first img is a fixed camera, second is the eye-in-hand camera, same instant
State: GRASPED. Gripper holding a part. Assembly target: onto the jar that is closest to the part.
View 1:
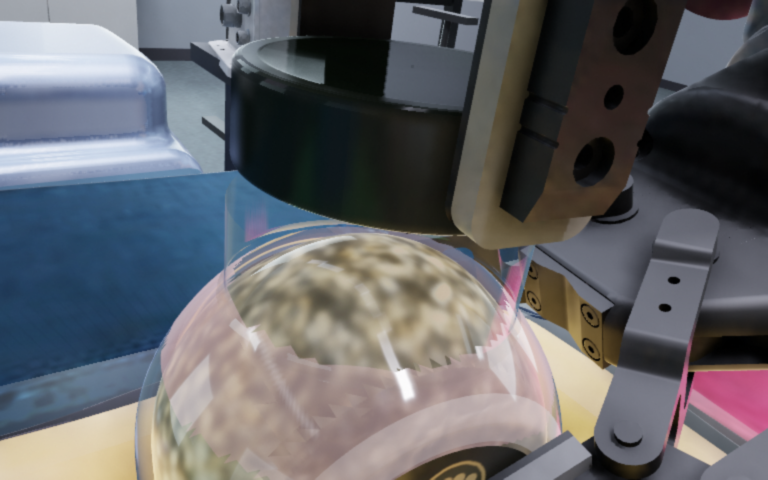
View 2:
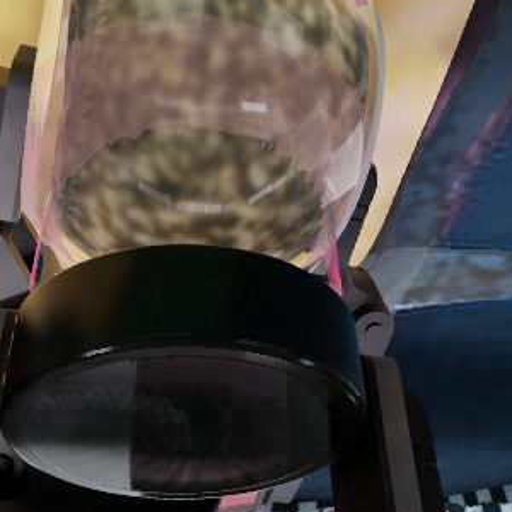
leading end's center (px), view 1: x=402, y=162
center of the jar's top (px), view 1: x=378, y=249
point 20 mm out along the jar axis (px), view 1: x=392, y=155
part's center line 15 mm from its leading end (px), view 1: x=413, y=84
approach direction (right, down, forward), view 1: [-0.13, 0.89, 0.44]
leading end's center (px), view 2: x=188, y=346
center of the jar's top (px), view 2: x=190, y=261
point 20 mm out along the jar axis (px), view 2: x=187, y=346
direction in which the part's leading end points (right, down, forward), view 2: [-0.05, -0.78, 0.63]
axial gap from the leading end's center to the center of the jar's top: 18.2 mm
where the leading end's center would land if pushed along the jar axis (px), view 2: x=191, y=270
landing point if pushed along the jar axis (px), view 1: x=390, y=245
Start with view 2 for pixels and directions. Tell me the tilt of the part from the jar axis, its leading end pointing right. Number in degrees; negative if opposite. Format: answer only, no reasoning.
-1
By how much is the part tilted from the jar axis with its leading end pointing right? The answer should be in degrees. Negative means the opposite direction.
-1
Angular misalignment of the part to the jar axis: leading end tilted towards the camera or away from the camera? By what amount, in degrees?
away, 1 degree
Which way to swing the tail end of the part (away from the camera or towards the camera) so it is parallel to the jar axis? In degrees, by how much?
away, 1 degree
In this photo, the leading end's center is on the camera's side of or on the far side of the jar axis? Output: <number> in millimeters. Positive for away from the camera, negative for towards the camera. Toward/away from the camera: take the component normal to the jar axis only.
3.3
